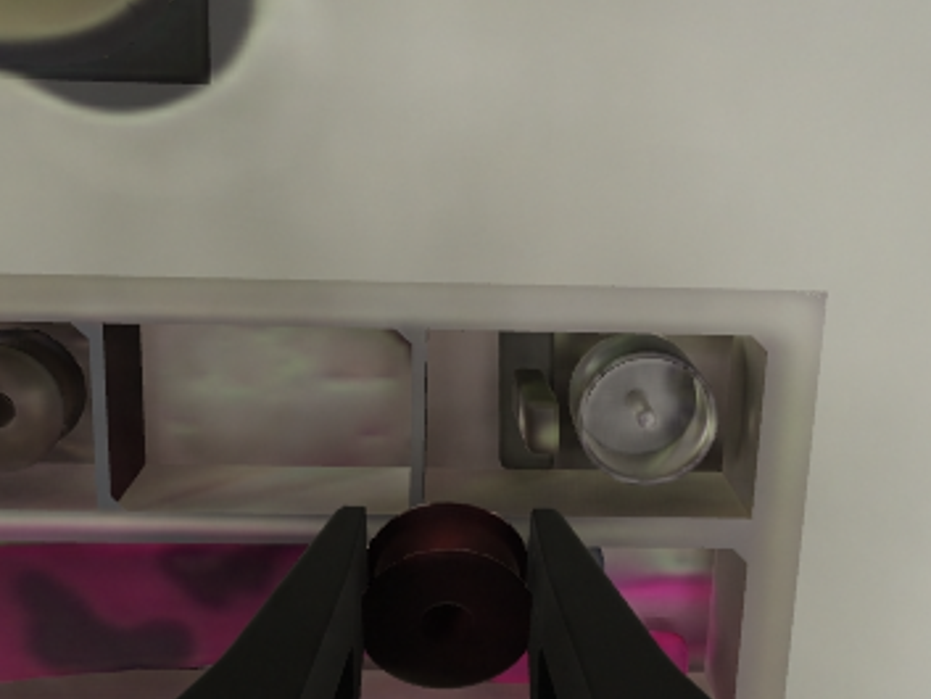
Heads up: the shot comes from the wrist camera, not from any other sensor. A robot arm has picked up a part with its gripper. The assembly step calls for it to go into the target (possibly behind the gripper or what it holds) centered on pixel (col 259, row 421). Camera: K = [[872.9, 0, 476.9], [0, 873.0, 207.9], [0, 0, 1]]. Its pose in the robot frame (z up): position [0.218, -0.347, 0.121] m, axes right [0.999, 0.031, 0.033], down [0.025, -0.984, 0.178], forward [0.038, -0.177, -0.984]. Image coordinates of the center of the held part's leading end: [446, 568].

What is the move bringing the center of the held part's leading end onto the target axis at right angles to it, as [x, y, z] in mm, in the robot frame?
[-27.5, 9.0, 0.0]
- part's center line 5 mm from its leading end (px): [446, 600]
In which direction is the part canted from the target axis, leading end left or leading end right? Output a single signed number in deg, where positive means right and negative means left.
-3
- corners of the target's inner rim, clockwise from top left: [101, 322], [413, 328], [409, 515], [110, 511]
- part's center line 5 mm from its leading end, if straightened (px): [446, 593]
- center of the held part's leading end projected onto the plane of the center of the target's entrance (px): [447, 481]
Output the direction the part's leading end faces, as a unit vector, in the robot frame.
[0.00, 0.20, -0.98]
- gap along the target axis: 22.3 mm
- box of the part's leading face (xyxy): [363, 501, 529, 631]
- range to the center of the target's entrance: 13.5 cm
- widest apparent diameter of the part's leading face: 166 px
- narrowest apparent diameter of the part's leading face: 129 px
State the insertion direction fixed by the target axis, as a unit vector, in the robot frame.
[0.00, 0.00, -1.00]
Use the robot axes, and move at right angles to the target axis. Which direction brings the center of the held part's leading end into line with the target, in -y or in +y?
+y
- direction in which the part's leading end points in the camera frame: [-0.03, -0.37, 0.93]
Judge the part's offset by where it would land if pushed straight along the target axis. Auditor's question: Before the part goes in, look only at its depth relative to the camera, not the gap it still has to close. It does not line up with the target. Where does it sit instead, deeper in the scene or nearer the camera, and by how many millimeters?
Deeper in the scene, 3.1 mm
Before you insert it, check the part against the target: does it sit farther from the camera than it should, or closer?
Farther
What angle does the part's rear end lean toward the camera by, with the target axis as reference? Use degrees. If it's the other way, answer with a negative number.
-11
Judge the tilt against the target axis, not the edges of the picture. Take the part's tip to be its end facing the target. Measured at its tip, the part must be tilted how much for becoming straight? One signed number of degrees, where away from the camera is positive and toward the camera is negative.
+11°
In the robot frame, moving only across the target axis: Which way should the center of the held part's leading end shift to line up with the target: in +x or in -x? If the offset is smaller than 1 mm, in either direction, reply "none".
-x
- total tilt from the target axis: 11°
